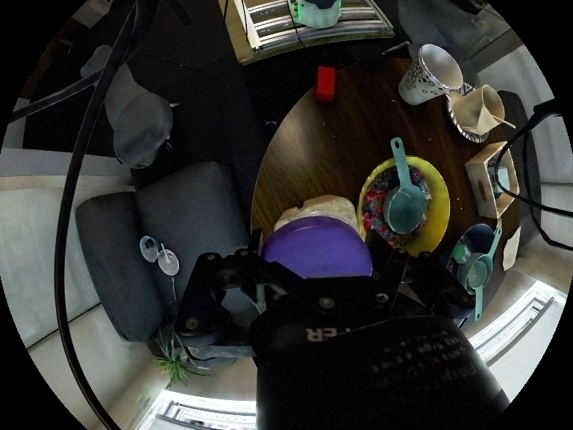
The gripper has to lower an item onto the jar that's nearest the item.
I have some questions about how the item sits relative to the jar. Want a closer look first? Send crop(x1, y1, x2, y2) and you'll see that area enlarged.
crop(200, 180, 410, 390)
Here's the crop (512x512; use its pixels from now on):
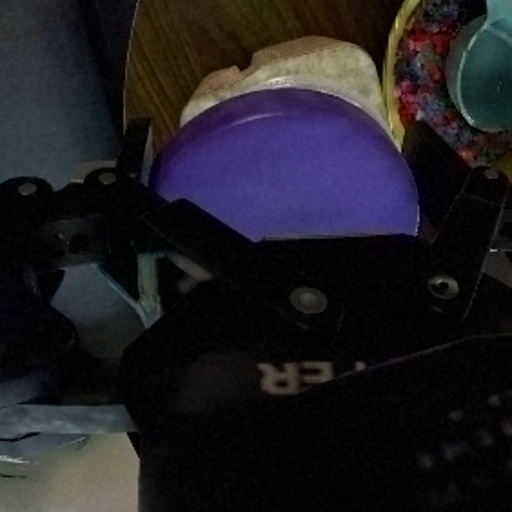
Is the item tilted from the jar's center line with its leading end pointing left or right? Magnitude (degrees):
left, 1°
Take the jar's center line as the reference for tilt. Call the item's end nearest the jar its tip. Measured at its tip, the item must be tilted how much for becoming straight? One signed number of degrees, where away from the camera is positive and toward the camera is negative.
+14°
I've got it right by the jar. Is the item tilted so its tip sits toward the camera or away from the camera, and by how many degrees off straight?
Tip toward the camera, 14°
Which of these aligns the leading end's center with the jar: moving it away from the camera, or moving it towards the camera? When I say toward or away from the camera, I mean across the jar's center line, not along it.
away
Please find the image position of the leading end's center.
(277, 217)
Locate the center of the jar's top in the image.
(304, 185)
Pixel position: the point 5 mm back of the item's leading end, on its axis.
(279, 226)
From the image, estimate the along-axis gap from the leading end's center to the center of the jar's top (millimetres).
37.5 mm
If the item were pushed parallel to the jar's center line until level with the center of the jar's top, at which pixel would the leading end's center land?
(271, 183)
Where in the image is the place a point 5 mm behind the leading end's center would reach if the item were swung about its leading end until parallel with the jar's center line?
(278, 223)
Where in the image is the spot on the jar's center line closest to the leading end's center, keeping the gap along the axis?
(317, 220)
